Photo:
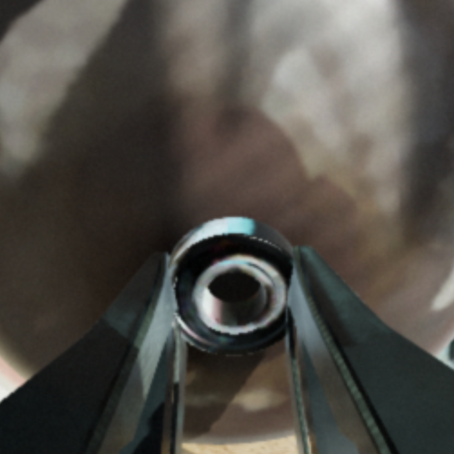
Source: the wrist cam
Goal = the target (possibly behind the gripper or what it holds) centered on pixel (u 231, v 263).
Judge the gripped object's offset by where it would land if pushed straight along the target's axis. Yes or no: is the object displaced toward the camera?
No
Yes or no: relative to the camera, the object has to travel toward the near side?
Yes
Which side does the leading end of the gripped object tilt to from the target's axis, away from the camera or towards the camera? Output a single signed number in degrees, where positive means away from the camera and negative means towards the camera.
5
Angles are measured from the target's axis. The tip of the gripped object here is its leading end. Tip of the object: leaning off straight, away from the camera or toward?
Away
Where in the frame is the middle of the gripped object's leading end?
(233, 278)
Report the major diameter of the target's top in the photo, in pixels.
345 px
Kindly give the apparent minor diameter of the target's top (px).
300 px
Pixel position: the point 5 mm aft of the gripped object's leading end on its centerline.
(234, 289)
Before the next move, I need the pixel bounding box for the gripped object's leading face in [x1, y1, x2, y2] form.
[166, 216, 299, 332]
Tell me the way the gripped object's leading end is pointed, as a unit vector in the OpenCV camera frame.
[-0.01, -0.14, 0.99]
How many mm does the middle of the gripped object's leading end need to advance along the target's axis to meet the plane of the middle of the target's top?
3.6 mm
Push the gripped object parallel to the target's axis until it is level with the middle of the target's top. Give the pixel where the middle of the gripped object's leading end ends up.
(232, 269)
